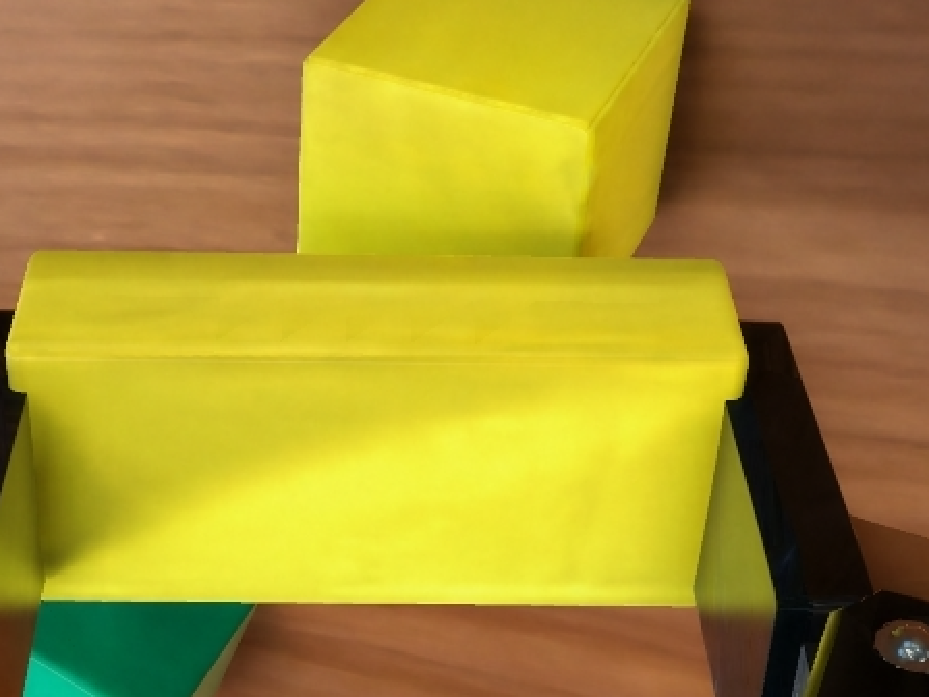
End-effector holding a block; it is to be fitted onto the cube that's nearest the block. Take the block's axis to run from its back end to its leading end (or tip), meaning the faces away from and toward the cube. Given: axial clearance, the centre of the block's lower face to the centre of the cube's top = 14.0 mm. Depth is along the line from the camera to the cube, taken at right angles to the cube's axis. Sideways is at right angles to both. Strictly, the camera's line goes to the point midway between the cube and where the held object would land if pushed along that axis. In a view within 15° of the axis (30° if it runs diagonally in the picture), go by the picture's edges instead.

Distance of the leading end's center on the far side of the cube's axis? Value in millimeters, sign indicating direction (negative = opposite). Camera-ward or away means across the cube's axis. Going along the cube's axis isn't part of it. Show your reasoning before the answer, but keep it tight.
Leading end at (373, 379), cube at (432, 220)
Gap along the axis ≈ 14.0 mm
Pushed straight on, it lands at (432, 298)
Its miss has a component of 62.3 px away from the camera
Scale that way ≈ 8.03 px/mm
Offset = 62.3 / 8.03 = 7.8 mm
=> 7.8

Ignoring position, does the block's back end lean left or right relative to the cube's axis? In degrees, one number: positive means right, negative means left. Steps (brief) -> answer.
Leading end at (373, 379)
10 mm back along its center line: (374, 451)
If it were straight, that would be at (327, 444)
The difference has a component of 42.3 px right
At about 11.49 px/mm, that's 42.3 / 11.49 = 3.7 mm
Its back end leans asin(3.7 / 10) = 22° that way, so its leading end points left
=> 22

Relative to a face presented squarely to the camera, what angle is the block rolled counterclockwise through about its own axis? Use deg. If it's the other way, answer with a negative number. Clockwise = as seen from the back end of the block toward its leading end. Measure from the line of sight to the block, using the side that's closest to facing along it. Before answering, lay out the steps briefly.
Across its leading end, its midline runs from (42, 375) to (703, 383)
Square to the camera, that would run from (43, 385) to (704, 373)
So it's rolled about 2° clockwise
=> -2
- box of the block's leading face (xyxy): [29, 244, 724, 501]
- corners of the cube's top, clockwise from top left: (291, 49), (595, 122), (566, 384), (291, 304)
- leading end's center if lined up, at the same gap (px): (371, 299)
